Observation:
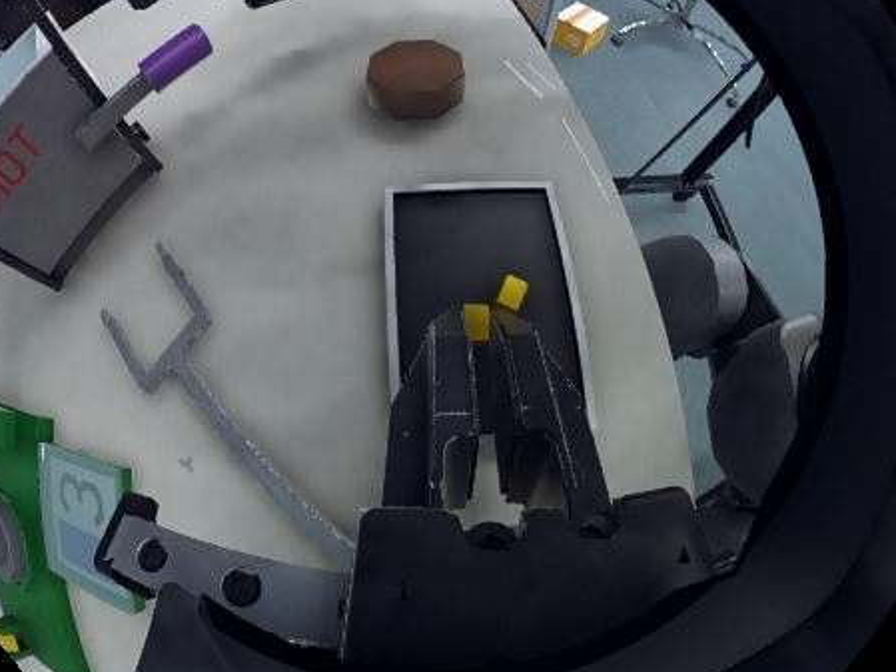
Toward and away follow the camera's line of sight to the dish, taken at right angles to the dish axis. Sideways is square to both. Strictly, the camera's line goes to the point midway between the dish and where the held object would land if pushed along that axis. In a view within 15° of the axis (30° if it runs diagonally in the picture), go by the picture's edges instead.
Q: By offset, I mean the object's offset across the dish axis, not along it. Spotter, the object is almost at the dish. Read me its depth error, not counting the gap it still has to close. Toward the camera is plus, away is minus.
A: +12.3 mm
